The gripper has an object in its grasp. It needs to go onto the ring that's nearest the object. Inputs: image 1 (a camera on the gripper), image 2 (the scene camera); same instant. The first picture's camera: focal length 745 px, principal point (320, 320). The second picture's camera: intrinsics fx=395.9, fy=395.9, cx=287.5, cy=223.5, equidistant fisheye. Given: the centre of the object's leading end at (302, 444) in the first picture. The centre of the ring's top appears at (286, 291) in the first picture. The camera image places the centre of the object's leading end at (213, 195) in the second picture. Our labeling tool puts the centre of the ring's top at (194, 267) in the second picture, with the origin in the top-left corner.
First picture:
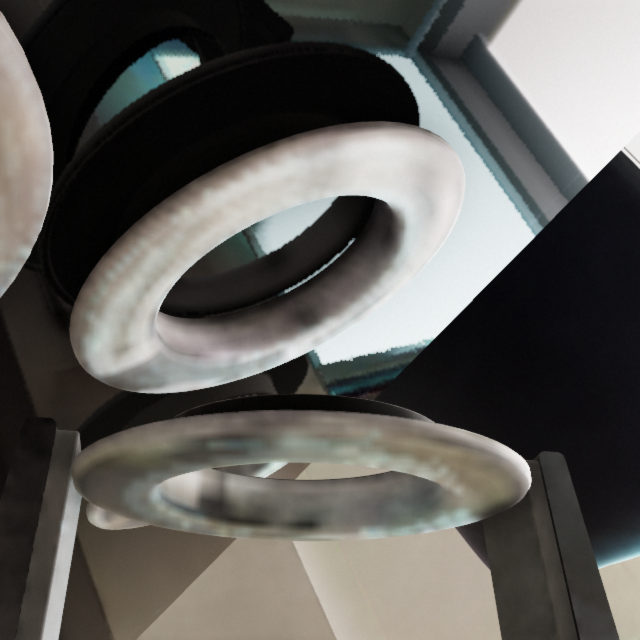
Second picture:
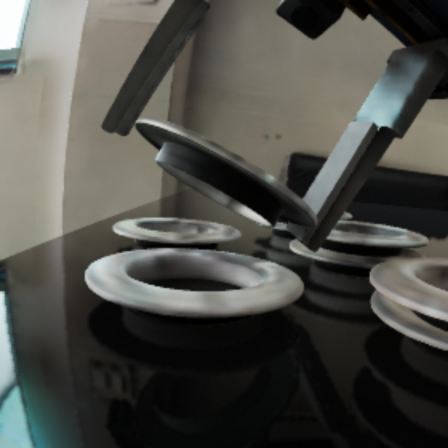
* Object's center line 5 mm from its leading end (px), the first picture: (302, 476)
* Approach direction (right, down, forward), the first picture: [-0.44, -0.82, 0.37]
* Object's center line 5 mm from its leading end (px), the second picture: (221, 181)
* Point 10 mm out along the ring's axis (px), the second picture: (196, 235)
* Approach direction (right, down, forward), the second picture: [-0.09, 0.99, 0.12]
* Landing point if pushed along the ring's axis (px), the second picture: (209, 261)
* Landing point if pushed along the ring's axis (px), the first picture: (246, 328)

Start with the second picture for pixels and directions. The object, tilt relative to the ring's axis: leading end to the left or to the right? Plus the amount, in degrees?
Left, 25°

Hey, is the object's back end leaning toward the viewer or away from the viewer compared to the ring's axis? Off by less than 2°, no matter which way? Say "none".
Away

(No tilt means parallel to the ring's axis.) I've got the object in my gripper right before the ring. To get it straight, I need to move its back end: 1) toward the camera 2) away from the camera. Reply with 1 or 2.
1

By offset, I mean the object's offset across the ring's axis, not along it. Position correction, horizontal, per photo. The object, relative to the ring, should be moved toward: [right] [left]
Left

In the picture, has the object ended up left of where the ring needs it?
No

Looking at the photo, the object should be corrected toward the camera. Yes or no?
Yes

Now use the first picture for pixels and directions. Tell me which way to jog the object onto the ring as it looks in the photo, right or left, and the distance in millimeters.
Right, 8.5 millimeters

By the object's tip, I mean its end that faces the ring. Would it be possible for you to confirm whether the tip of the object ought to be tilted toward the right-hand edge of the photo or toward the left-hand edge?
It ought to be tilted toward the left-hand edge.
